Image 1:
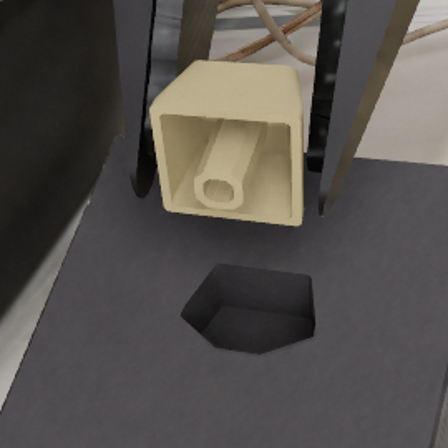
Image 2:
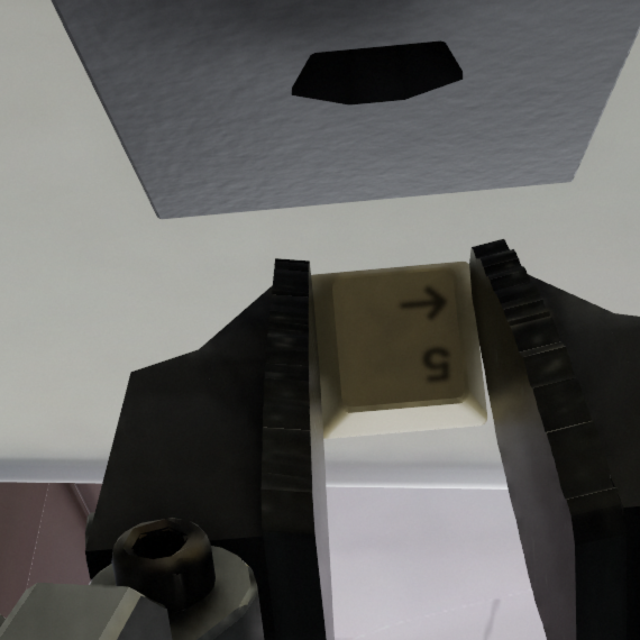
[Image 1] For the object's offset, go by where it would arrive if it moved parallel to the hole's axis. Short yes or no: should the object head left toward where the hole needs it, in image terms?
No
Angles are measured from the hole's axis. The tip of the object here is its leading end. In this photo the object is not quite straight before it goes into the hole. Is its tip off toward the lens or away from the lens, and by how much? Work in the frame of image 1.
Toward the lens, 3°
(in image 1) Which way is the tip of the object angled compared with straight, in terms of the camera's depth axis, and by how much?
Toward the camera, 3°
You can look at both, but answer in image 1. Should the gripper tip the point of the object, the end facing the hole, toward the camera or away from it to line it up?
Away from it
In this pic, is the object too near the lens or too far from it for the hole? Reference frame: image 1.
Too far
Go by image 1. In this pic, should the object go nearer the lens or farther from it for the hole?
Nearer
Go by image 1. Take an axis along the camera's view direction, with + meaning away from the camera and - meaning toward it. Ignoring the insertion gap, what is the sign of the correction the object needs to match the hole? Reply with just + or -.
-
